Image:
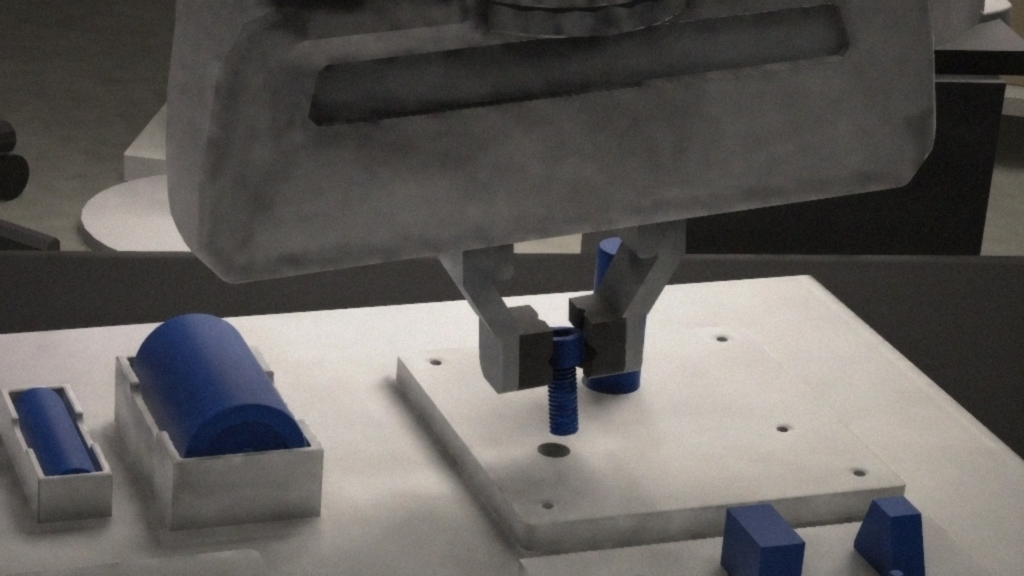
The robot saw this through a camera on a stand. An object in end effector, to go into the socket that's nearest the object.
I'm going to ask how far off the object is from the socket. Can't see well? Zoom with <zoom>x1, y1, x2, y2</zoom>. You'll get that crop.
<zoom>510, 330, 680, 500</zoom>
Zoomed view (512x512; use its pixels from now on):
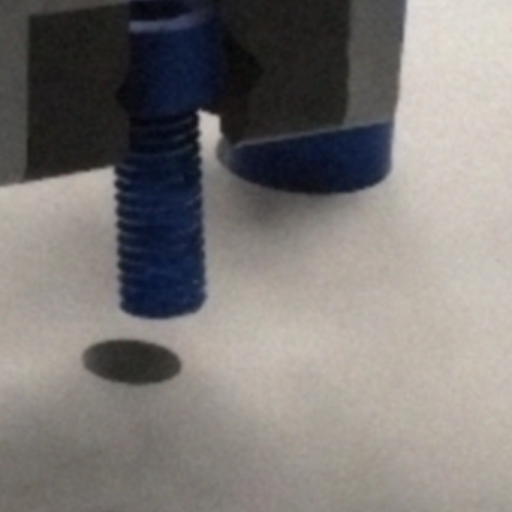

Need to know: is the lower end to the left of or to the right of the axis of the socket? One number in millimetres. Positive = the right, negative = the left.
+2.4

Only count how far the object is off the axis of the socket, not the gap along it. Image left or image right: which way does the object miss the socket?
Image right

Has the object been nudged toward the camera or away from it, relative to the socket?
Away from it

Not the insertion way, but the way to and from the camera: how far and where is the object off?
2.3 mm too far from the camera

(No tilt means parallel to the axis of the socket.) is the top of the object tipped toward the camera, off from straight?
no

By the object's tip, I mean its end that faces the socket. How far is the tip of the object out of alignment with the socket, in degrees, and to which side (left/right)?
7.1 degrees, right

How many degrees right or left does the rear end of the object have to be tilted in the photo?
7.1° right.

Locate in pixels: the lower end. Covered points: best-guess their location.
[163, 305]

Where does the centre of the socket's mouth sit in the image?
[131, 361]

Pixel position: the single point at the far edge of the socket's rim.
[133, 339]

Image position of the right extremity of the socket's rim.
[180, 365]

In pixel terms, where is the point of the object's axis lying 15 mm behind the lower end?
[156, 146]

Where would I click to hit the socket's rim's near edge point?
[129, 382]

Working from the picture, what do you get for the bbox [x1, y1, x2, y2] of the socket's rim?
[82, 339, 180, 383]

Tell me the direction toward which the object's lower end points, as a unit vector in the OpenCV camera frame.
[0.04, 0.95, 0.30]

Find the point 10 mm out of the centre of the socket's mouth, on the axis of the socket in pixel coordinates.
[140, 259]

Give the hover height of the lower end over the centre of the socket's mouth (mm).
4.6 mm

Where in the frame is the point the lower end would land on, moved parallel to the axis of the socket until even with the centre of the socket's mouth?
[158, 352]

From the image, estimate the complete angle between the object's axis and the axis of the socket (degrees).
8.6°
